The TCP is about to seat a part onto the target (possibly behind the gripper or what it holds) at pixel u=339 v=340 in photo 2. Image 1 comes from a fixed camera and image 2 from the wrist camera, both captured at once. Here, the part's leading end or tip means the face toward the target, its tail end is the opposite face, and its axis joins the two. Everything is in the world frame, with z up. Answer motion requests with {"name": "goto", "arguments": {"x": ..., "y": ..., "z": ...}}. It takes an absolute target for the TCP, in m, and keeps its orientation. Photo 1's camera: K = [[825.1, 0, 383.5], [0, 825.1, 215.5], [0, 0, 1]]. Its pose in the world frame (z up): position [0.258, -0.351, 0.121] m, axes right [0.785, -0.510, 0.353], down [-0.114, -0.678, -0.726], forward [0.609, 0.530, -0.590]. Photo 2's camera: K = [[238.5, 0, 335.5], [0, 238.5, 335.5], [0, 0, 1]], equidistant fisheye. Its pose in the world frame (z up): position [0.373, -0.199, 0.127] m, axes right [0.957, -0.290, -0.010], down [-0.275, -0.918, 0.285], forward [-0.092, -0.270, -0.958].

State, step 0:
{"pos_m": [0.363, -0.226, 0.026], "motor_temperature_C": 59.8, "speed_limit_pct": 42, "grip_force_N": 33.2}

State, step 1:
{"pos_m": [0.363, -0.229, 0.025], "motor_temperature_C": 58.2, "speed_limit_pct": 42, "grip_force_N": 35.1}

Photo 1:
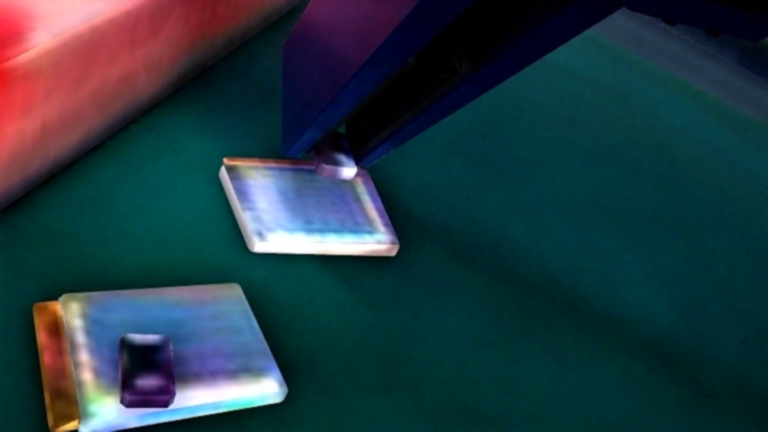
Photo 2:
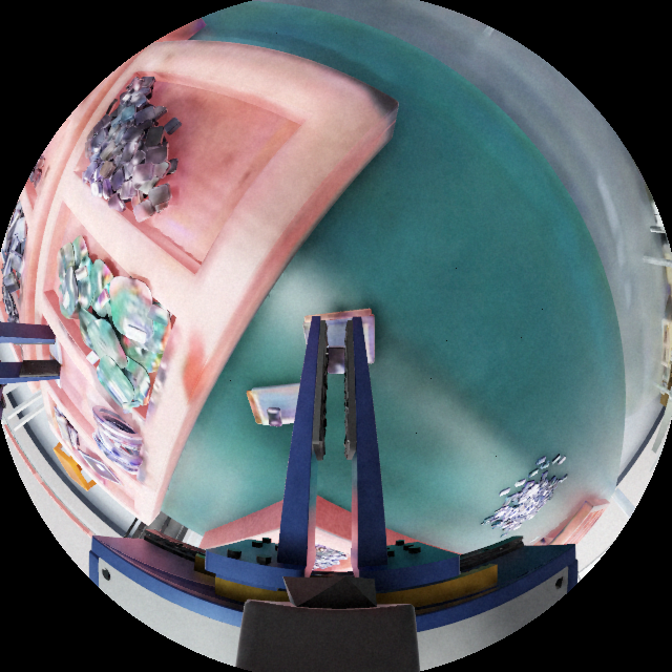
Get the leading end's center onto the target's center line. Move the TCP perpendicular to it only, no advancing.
{"name": "goto", "arguments": {"x": 0.366, "y": -0.225, "z": 0.025}}

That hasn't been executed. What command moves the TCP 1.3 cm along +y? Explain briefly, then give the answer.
Now at [0.363, -0.229, 0.025]
Move by [0.000, 0.013, 0.000]
x: 0.363 + 0.000 = 0.363
y: -0.229 + 0.013 = -0.216
z: 0.025 + 0.000 = 0.025
Final answer: {"name": "goto", "arguments": {"x": 0.363, "y": -0.216, "z": 0.025}}

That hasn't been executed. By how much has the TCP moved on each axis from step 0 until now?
[0.000, -0.003, -0.001]

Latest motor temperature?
58.2 C
